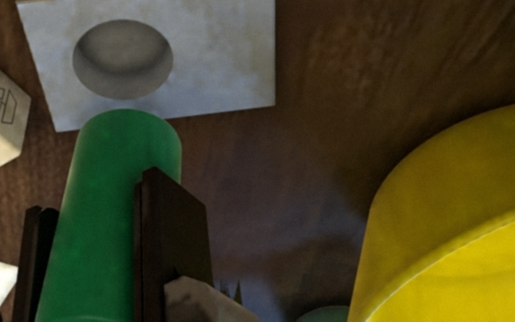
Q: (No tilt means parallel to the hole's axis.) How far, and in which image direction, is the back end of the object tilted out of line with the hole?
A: 6° to the left

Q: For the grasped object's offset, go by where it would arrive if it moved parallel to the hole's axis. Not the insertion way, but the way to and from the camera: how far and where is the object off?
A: 10.6 mm too far from the camera

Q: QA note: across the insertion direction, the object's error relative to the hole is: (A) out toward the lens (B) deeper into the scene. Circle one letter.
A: B

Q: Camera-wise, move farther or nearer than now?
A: Nearer

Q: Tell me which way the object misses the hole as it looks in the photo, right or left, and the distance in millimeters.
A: Right, 1.7 millimeters

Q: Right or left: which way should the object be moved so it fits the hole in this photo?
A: left

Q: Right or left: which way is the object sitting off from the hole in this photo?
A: right
